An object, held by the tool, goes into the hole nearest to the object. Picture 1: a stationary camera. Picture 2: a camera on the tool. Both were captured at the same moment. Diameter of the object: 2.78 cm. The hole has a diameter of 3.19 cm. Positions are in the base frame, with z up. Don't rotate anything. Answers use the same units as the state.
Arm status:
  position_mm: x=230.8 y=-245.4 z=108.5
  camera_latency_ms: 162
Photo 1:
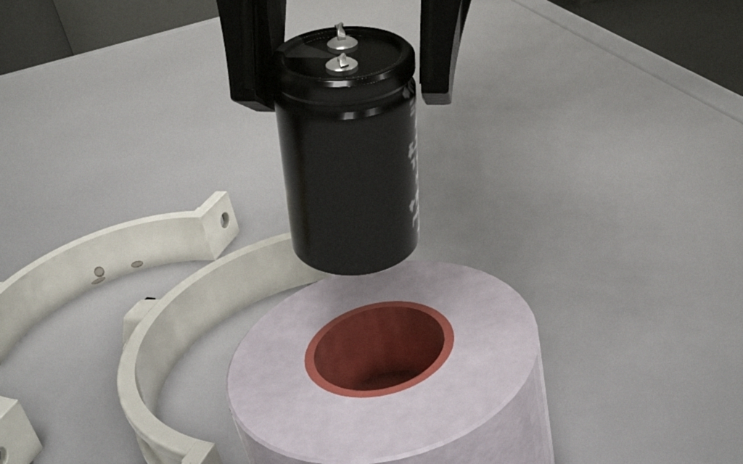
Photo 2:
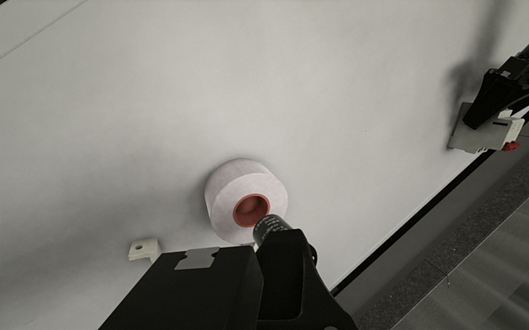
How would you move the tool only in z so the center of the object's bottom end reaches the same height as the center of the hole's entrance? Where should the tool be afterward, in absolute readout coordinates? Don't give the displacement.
x=230.8 y=-245.4 z=76.7
